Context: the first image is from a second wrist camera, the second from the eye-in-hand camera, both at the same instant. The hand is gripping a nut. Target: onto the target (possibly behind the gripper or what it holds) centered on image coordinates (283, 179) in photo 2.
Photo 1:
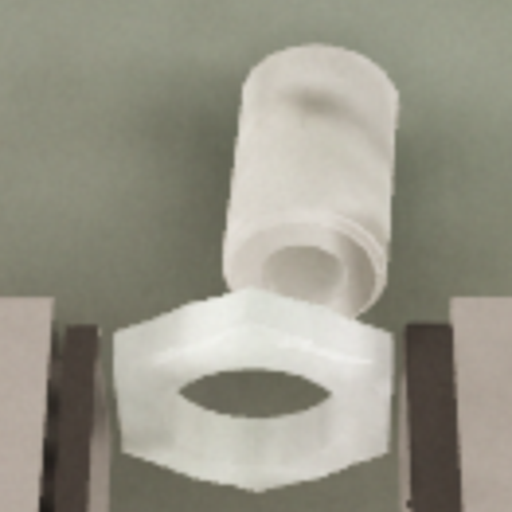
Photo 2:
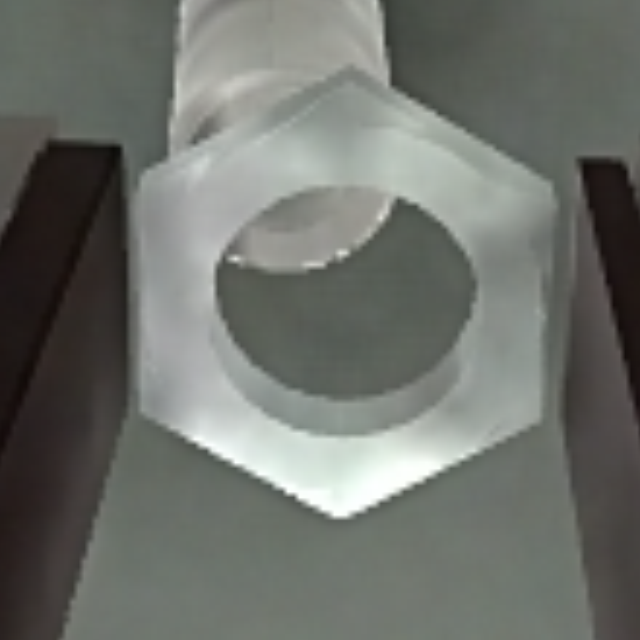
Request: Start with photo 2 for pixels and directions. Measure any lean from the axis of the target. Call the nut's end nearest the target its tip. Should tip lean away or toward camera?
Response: toward

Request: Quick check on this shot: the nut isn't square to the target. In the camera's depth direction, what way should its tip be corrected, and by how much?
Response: Toward the camera, 9.7°

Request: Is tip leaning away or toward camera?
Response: away

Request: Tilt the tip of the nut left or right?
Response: Left

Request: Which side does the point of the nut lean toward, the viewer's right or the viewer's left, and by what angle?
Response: The viewer's right, 2.9°

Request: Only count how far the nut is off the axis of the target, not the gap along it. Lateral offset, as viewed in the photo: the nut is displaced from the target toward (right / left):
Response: Right

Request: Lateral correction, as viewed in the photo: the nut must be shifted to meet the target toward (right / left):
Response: Left

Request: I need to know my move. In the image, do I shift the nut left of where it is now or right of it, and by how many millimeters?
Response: Left of it, 2.6 mm
